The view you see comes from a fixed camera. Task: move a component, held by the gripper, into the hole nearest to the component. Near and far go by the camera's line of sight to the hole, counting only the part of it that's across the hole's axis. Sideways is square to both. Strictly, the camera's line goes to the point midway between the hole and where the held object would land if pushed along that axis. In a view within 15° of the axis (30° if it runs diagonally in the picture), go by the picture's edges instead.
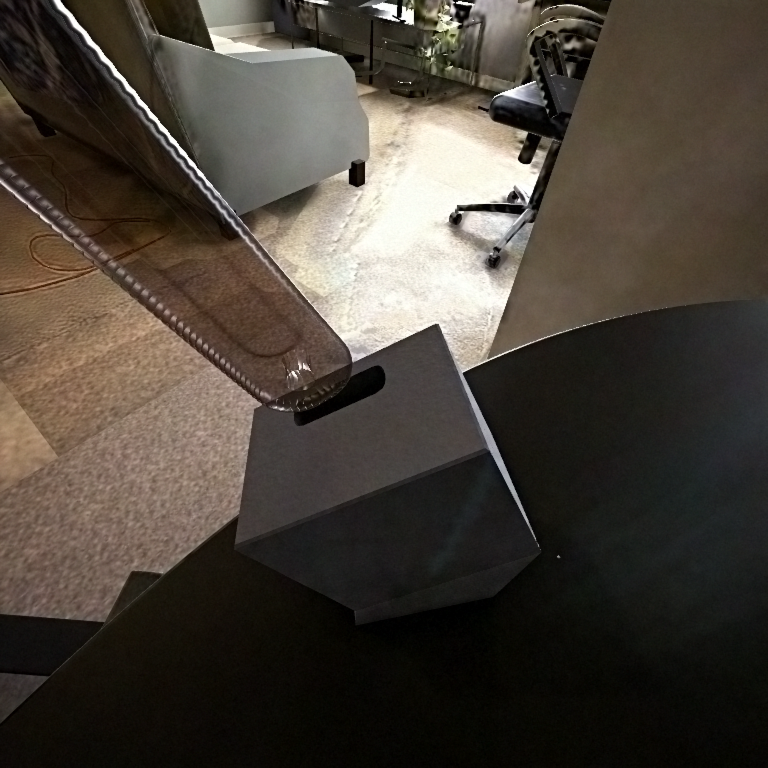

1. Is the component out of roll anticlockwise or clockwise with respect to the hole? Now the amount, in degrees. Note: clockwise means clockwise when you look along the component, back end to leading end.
7 degrees anticlockwise

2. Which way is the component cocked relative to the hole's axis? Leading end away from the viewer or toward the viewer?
Away

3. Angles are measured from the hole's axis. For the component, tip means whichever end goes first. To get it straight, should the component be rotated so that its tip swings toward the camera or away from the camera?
Toward the camera

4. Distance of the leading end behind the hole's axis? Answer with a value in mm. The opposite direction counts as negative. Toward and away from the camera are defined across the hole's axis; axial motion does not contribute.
-0.6
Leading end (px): [325, 394]
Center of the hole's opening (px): [338, 395]
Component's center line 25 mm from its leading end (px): [255, 325]
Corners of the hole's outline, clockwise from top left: [294, 402], [382, 361], [387, 388], [293, 430]
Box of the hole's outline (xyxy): [293, 361, 387, 430]
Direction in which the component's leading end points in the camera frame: [0.42, 0.54, 0.73]
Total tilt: 6 degrees
